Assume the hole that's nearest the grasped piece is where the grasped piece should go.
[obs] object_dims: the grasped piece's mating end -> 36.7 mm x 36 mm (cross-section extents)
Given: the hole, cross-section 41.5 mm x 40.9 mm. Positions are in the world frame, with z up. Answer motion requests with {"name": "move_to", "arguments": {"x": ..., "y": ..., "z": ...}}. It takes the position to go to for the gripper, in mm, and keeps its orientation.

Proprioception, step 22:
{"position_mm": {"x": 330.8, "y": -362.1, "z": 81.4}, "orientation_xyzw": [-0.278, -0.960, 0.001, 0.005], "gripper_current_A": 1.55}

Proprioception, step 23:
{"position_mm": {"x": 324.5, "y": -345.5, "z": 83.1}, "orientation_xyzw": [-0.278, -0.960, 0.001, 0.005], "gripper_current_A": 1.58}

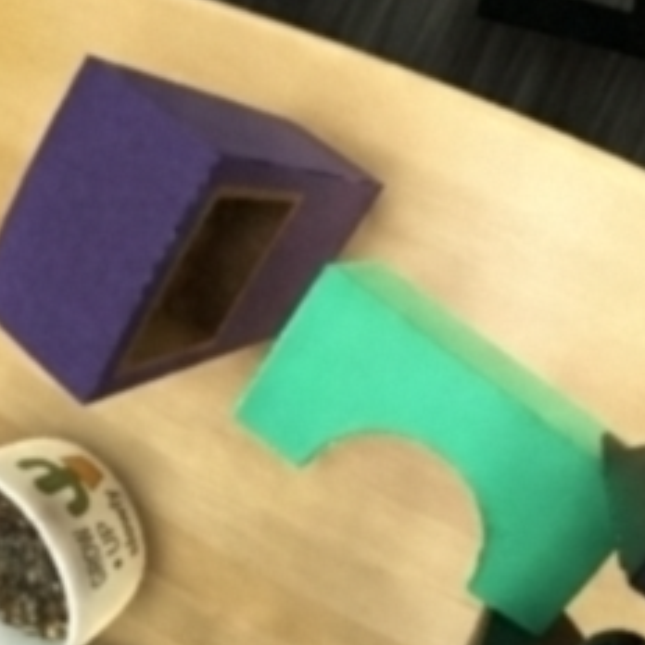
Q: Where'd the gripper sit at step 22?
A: {"x": 330.8, "y": -362.1, "z": 81.4}

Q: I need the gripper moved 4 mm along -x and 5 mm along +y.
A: {"name": "move_to", "arguments": {"x": 320.5, "y": -340.5, "z": 83.1}}

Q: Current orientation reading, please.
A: [-0.278, -0.960, 0.001, 0.005]
